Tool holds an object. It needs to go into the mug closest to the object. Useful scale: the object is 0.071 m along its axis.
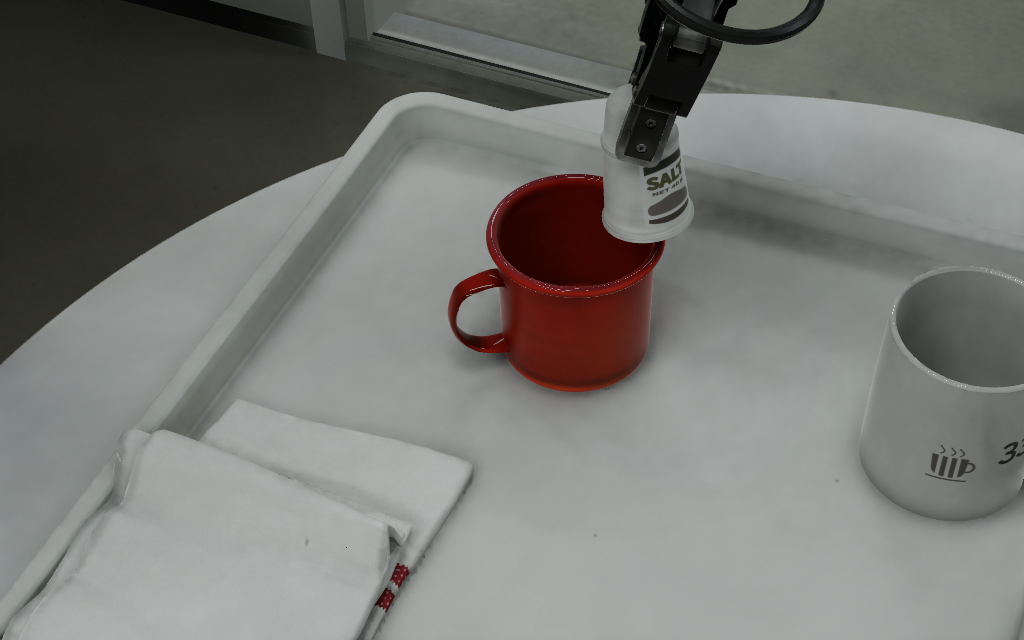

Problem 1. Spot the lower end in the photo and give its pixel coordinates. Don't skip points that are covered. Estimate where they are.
[648, 215]

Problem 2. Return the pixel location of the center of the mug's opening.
[576, 229]

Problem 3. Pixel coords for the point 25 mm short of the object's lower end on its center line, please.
[643, 174]

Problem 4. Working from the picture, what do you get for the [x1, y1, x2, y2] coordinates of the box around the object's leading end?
[602, 188, 694, 243]

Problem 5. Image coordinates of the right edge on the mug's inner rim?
[658, 231]

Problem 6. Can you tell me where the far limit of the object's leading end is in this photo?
[648, 188]

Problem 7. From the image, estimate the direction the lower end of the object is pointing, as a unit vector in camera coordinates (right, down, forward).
[0.14, 0.76, 0.63]

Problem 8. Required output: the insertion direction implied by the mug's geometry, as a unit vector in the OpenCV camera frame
[0.03, 0.70, 0.71]

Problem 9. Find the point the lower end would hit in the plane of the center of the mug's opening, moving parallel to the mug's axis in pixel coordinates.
[646, 239]

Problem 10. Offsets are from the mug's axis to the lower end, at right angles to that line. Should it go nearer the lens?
No

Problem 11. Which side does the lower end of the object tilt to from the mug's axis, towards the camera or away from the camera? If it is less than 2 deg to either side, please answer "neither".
towards

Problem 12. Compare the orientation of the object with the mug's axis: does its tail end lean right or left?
left
